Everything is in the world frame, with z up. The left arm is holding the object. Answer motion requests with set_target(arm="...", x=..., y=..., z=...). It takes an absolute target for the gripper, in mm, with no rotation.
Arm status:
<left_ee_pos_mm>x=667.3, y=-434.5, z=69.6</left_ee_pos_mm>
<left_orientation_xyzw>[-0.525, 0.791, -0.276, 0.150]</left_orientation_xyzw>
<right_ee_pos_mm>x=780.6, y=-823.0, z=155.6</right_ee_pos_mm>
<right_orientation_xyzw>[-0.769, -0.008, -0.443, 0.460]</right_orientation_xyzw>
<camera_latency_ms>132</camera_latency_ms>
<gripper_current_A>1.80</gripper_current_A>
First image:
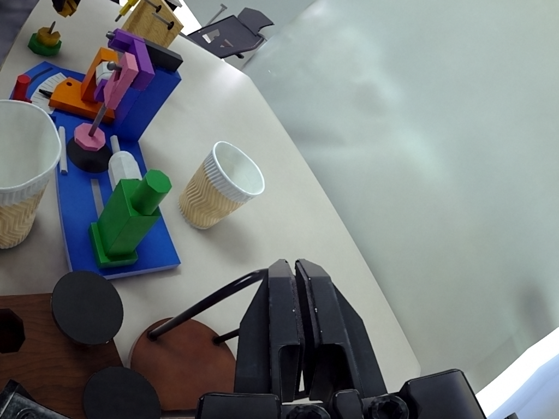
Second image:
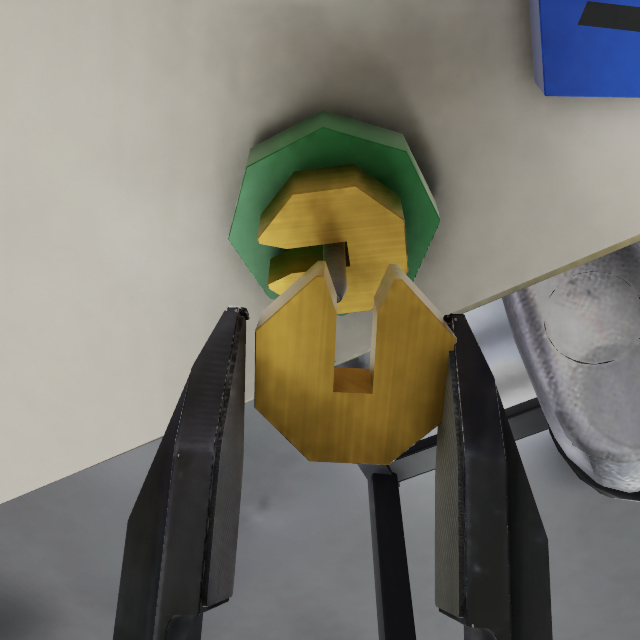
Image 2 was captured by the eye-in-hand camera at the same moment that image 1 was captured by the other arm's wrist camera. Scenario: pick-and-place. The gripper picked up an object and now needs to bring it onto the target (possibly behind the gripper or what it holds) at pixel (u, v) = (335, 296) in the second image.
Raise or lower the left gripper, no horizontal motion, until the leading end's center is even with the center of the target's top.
set_target(arm="left", x=667.3, y=-434.5, z=46.1)
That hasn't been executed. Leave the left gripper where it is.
set_target(arm="left", x=667.3, y=-434.5, z=69.6)
